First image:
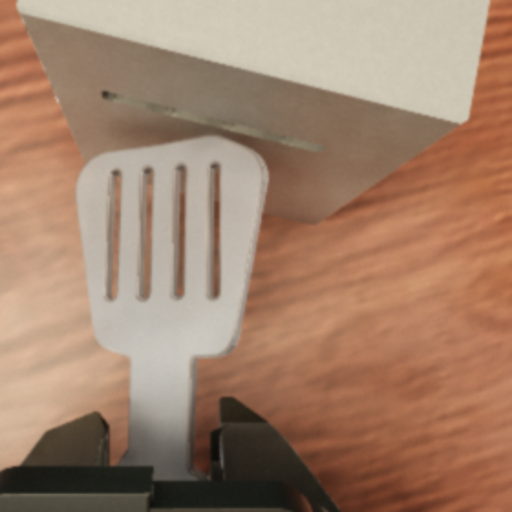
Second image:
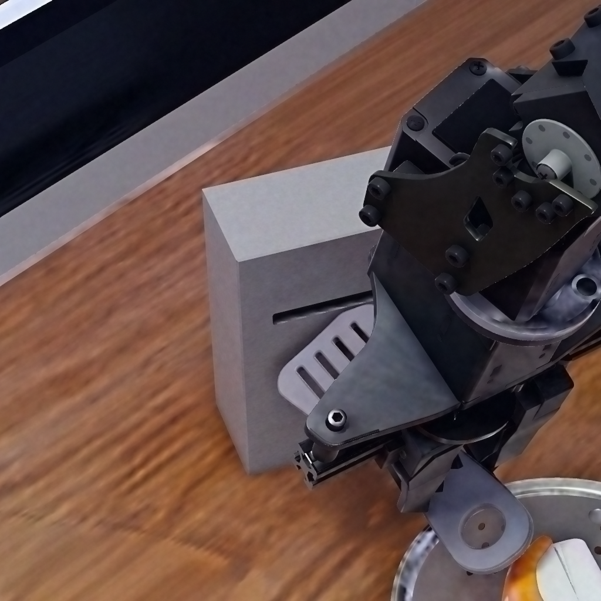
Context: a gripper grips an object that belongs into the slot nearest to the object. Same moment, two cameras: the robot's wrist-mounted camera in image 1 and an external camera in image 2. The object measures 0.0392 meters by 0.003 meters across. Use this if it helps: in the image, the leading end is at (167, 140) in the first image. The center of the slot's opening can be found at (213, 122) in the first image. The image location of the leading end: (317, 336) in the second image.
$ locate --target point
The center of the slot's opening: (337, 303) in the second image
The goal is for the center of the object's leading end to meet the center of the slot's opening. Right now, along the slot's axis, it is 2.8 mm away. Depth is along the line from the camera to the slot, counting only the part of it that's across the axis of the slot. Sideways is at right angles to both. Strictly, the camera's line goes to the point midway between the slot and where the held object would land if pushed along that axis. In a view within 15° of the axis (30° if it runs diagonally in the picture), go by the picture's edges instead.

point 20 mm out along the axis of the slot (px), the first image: (186, 229)
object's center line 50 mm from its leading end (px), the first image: (160, 410)
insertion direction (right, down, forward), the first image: [0.23, -0.96, 0.15]
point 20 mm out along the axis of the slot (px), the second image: (360, 348)
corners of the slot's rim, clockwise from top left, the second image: (272, 314), (401, 282), (401, 293), (272, 325)
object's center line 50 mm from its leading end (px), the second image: (409, 441)
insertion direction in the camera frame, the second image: [-0.32, -0.64, 0.70]
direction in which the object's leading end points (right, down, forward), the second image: [-0.52, -0.58, 0.62]
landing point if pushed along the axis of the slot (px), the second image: (313, 330)
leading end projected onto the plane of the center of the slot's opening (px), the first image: (170, 126)

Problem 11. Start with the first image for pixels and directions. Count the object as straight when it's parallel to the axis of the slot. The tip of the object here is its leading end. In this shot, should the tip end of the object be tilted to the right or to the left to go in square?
It should be tilted to the right.

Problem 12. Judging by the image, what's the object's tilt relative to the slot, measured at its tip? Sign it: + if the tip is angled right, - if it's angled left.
-12.4°

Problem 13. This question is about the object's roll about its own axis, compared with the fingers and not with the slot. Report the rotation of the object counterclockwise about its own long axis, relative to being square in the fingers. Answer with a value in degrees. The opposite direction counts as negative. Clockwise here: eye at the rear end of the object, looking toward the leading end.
25.1

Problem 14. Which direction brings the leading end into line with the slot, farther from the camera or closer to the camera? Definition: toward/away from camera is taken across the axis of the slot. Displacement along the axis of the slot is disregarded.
closer

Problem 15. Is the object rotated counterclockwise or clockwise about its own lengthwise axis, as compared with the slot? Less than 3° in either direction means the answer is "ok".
counterclockwise

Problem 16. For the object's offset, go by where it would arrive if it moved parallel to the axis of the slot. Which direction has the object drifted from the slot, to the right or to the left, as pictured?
It has drifted to the left.

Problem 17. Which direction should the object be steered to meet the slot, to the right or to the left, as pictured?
It should be steered to the right.

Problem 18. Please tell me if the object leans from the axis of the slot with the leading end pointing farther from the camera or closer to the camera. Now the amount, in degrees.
closer, 0.4°

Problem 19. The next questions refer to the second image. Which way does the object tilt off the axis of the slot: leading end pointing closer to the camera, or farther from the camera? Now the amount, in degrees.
closer, 4.8°

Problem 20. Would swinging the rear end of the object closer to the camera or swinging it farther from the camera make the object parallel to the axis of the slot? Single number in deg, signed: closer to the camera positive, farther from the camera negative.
4.8

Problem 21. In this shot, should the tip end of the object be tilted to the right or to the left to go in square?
It should be tilted to the right.

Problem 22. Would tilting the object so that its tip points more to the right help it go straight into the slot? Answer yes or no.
yes
